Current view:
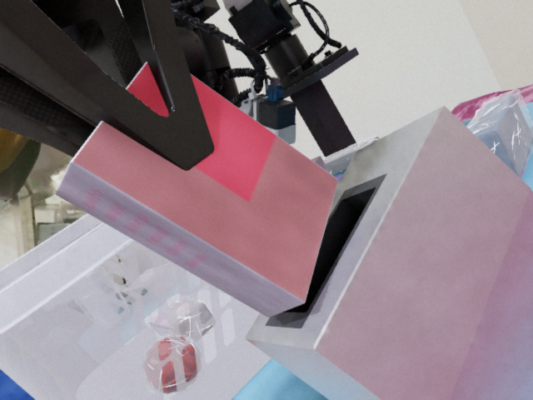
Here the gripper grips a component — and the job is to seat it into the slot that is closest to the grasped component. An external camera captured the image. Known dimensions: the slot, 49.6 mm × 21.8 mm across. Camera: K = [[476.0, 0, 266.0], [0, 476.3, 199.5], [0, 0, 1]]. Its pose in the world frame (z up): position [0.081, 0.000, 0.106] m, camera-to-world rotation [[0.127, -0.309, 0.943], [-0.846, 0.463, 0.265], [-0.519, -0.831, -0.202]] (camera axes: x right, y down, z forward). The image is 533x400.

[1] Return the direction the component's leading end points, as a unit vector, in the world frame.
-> [0.20, -0.36, -0.91]
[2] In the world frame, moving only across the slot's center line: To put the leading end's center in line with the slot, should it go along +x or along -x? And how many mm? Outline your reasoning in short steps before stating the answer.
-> Move toward the bottom of the picture ≈ -3.4 mm, along [-0.33, 0.89, -0.32]
Move to the far side ≈ 7.4 mm, along [0.94, 0.34, -0.02]
x: -3.4 × -0.33 + 7.4 × 0.94 = 8.1 mm
=> +x, 8.1 mm
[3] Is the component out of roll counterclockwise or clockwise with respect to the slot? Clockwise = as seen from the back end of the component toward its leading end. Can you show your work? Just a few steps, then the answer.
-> Across its leading end, its midline runs from (286, 311) to (321, 191)
Matched to the slot, that would run from (275, 313) to (332, 185)
So it's rolled about 15° counterclockwise
=> Counterclockwise
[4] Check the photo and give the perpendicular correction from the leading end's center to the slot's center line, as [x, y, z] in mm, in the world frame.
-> [8.1, -0.5, 0.9]
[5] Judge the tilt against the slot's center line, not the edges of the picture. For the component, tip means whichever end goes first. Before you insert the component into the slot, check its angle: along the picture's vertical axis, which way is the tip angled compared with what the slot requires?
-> Up
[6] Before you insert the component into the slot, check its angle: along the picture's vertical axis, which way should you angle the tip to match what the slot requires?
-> Down
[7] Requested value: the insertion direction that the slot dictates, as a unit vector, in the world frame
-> [0.09, -0.31, -0.95]
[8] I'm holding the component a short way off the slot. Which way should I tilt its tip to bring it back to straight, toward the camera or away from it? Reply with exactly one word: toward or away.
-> toward
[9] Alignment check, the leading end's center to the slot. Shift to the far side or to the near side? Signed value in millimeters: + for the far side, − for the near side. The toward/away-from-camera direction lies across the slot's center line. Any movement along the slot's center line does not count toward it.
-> 7.4
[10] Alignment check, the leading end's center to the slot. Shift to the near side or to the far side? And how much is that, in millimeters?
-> Far side, 7.4 mm
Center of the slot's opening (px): (326, 249)
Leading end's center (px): (305, 245)
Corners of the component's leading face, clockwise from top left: (305, 202), (339, 179), (305, 303), (268, 318)
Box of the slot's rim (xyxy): [275, 186, 376, 312]
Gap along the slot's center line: 9.0 mm
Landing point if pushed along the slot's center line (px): (326, 262)
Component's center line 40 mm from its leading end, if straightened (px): (206, 166)
